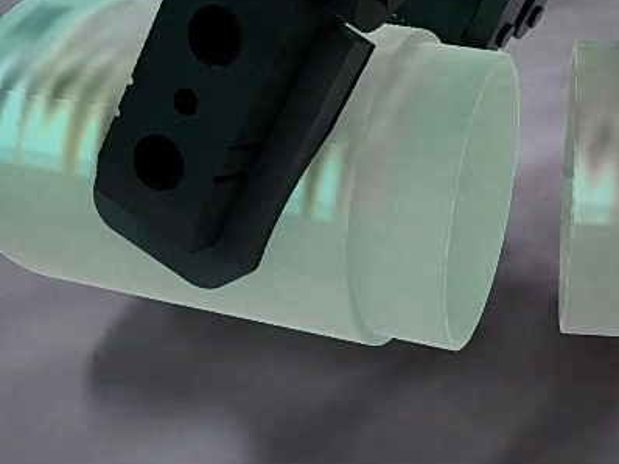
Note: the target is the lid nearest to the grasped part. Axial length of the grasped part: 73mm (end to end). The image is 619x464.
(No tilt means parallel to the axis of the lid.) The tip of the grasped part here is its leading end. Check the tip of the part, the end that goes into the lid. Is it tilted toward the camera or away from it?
Toward the camera

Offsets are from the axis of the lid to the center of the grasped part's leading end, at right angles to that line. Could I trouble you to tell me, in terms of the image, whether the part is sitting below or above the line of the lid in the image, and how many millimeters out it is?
Below, 3.2 mm

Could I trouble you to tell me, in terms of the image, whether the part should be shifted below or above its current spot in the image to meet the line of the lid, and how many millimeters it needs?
Above, 3.2 mm

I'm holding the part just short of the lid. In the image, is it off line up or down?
down

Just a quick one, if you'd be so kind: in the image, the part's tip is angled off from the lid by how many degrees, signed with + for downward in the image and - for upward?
+7°

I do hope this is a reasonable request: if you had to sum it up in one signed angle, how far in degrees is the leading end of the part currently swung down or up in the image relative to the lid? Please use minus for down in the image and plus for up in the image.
-7°

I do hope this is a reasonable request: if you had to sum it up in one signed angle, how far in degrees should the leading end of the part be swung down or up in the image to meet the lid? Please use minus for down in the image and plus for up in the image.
+7°
